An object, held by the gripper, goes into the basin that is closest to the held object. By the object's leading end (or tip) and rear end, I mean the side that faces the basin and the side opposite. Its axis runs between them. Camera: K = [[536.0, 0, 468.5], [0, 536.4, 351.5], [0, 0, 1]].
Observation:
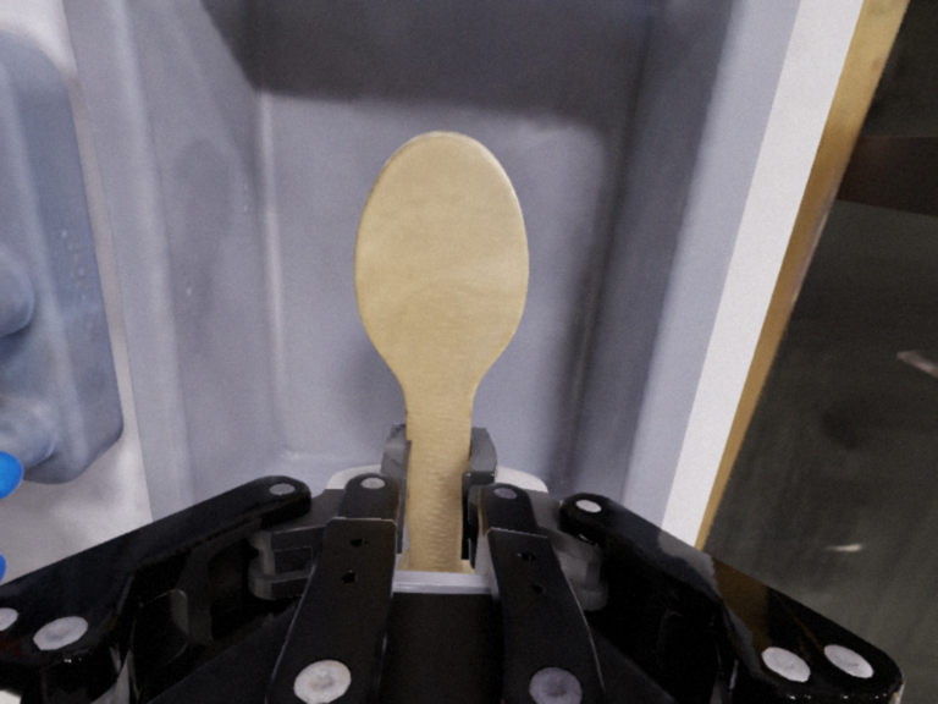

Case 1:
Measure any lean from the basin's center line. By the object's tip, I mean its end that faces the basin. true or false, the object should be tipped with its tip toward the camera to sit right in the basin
false
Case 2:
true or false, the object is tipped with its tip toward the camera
true
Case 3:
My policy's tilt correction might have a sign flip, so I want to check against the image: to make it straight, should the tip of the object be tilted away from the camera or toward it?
The tip should be tilted away from the camera.
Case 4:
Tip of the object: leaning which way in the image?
Left
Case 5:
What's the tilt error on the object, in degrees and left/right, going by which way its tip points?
6° left
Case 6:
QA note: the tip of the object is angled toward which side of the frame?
Left
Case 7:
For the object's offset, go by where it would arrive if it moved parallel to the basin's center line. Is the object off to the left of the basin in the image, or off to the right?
It's off to the right.
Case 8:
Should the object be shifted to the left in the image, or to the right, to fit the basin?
It should be shifted to the left.
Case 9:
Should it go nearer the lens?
Yes
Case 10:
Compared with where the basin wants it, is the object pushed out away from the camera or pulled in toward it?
Pushed out
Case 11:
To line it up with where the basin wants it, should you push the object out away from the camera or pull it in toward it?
Pull in
